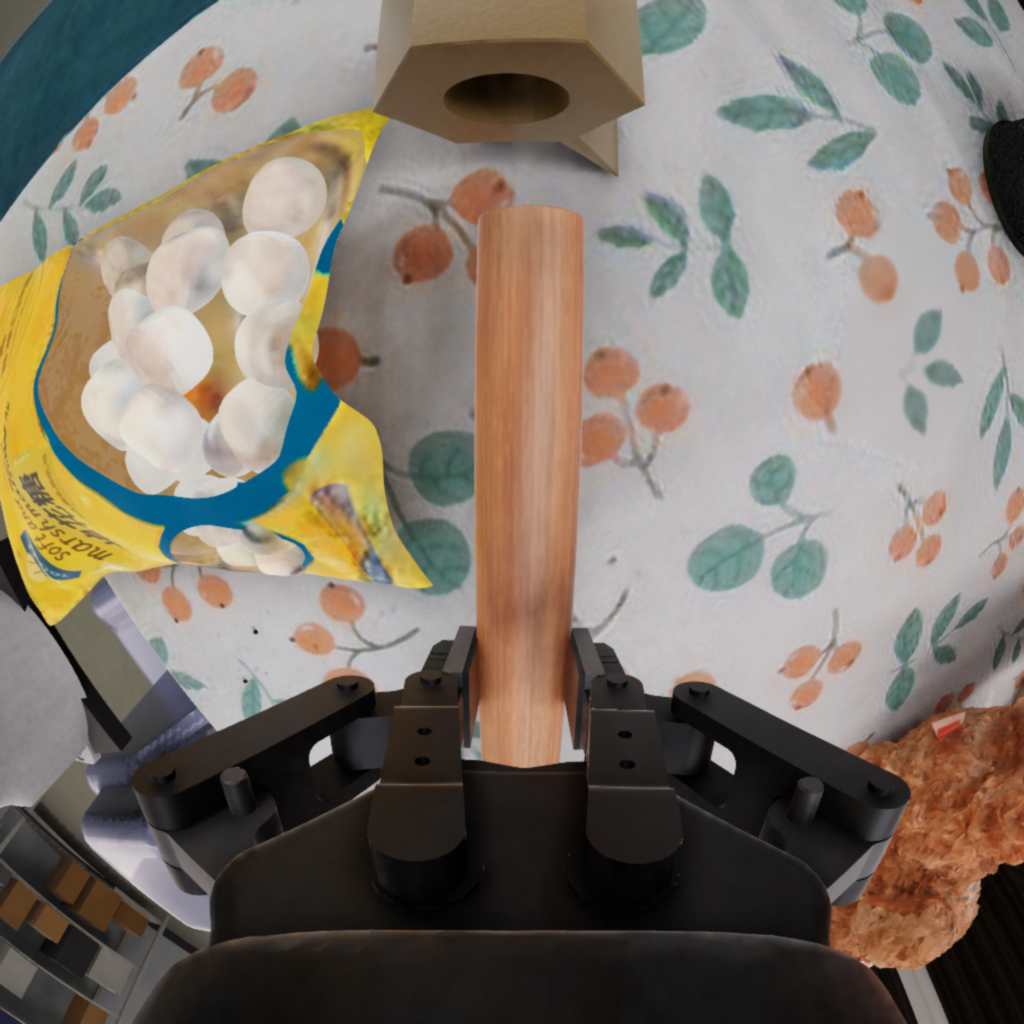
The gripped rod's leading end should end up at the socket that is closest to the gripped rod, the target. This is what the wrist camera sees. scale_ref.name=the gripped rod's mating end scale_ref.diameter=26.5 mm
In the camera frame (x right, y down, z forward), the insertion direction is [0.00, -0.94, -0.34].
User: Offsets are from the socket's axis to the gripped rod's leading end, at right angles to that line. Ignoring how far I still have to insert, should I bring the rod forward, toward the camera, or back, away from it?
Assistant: I should bring it forward.

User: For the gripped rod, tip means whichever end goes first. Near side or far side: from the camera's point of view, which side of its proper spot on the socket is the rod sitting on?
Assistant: Far side

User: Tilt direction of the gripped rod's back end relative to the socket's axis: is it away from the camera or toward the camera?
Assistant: Toward

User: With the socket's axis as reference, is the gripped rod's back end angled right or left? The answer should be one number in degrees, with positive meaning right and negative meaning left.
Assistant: 0

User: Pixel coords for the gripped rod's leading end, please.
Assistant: (531, 219)

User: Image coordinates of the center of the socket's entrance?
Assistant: (506, 101)

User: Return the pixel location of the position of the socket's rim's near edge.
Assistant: (505, 72)

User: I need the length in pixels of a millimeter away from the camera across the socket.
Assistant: 1.6

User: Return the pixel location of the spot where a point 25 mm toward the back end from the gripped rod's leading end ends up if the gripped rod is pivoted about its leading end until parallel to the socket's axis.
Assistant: (531, 315)

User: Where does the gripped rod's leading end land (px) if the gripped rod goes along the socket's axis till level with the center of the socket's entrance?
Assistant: (531, 105)
